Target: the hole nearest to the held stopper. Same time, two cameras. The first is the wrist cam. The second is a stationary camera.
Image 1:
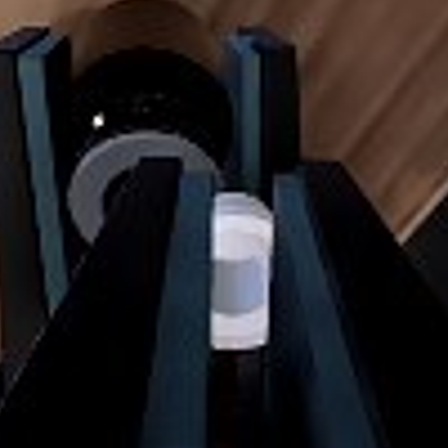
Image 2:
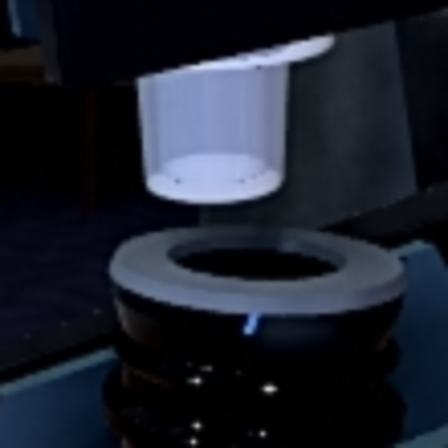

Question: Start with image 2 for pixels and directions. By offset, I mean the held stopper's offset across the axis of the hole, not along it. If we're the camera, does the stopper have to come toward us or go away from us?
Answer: toward us
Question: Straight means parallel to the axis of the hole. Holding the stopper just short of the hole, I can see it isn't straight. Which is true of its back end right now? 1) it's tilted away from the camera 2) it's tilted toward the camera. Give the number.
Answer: 2
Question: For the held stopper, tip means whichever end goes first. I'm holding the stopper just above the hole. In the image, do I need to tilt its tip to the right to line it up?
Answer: No
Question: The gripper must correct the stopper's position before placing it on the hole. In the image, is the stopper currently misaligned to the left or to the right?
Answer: To the left
